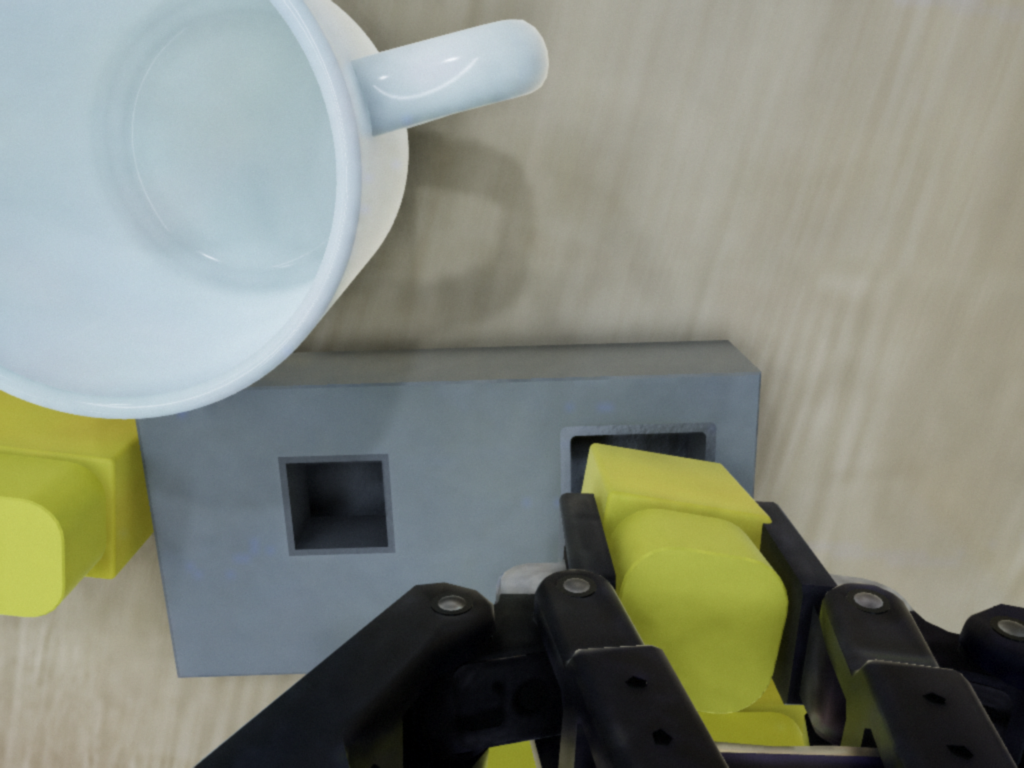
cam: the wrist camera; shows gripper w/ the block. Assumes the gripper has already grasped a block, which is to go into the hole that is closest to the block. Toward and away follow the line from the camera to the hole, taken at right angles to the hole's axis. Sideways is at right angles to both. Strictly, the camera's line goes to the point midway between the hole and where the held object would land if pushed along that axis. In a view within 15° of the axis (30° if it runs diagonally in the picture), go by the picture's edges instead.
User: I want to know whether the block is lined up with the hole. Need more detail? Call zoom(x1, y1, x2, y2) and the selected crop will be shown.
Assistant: zoom(340, 278, 830, 768)
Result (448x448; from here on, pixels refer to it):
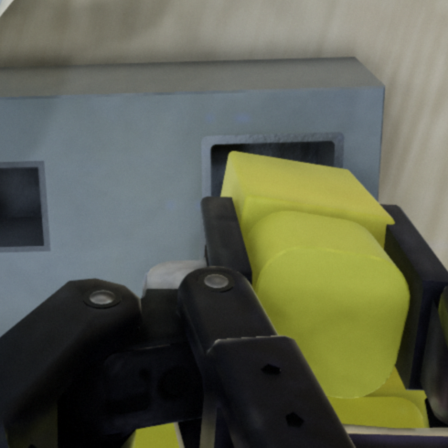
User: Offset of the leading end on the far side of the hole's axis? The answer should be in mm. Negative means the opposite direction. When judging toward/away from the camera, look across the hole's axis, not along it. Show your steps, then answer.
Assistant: Leading end at [278, 219], hole at [271, 199]
Gap along the axis ≈ 10.2 mm
Pushed straight in, it lands at [272, 201]
Its miss has a component of 2.0 px farther from the camera
Scale that way ≈ 3.44 px/mm
Offset = 2.0 / 3.44 = 0.6 mm
So: 0.6
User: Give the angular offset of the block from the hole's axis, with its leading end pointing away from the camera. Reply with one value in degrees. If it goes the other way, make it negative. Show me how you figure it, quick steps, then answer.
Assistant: Leading end at [278, 219]
50 mm back along its center line: [318, 303]
If it were straight, that would be at [321, 334]
The difference has a component of 28.7 px closer to the camera
At about 4.53 px/mm, that's 28.7 / 4.53 = 6.3 mm
Its rear end leans asin(6.3 / 50) = 7° that way, so its leading end points farther from the camera
So: 7
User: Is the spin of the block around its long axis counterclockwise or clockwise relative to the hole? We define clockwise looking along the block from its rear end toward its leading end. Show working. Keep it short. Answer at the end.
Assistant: Across its leading end, its midline runs from [217, 209] to [338, 228]
Matched to the hole, that would run from [216, 220] to [339, 217]
So it's rolled about 11° clockwise
So: Clockwise
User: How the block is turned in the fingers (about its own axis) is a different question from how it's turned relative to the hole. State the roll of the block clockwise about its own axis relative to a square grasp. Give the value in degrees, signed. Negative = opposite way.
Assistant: 7
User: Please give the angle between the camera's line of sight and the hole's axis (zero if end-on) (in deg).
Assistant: 26
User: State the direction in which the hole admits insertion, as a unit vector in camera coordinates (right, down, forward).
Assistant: [-0.02, -0.29, 0.96]
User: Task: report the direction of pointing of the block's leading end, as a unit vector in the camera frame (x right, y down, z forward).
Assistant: [0.00, -0.17, 0.99]
